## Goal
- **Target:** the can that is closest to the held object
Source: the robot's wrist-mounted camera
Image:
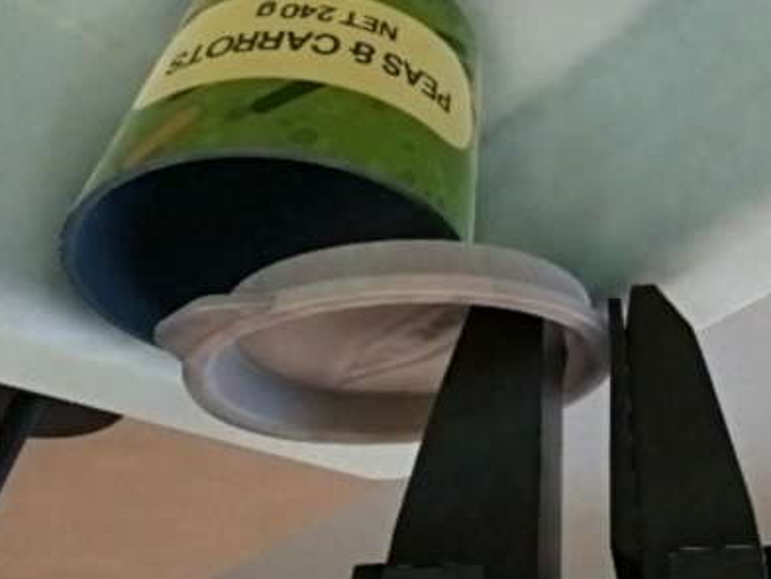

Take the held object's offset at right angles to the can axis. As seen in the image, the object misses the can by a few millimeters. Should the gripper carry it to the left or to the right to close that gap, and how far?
To the left, 23 mm
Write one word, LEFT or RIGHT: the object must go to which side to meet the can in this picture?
LEFT
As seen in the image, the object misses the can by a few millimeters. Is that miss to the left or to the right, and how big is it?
To the right, 23 mm
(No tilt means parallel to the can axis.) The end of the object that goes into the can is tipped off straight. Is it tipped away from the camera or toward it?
toward
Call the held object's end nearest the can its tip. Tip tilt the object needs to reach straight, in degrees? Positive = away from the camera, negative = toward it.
+7°
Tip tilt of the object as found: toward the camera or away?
As found, the tip is tilted 7° toward the camera.
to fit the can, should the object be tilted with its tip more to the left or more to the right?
right
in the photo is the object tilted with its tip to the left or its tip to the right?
left
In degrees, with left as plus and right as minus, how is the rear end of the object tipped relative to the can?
-3°
